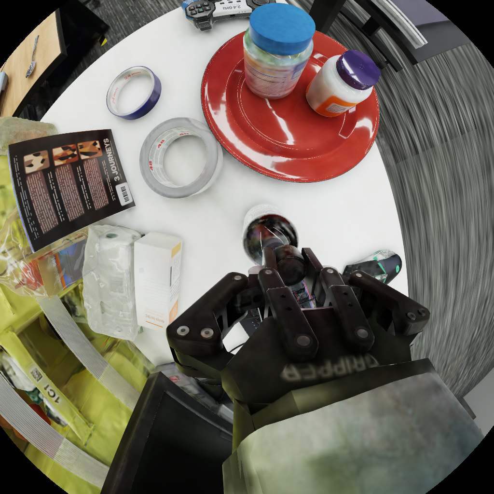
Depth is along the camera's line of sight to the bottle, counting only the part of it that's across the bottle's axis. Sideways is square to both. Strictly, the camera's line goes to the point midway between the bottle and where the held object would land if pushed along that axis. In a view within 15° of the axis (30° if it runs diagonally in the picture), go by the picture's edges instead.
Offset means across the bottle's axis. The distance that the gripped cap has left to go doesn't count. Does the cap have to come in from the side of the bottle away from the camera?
Yes
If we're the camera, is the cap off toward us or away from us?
away from us
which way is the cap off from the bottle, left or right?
right
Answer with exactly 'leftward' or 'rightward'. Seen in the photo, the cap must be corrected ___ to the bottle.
leftward
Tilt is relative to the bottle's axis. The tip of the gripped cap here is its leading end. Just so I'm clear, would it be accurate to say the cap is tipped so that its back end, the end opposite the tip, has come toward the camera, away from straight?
No
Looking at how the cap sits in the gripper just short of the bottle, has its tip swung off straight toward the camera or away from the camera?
Its tip has swung 6° toward the camera.
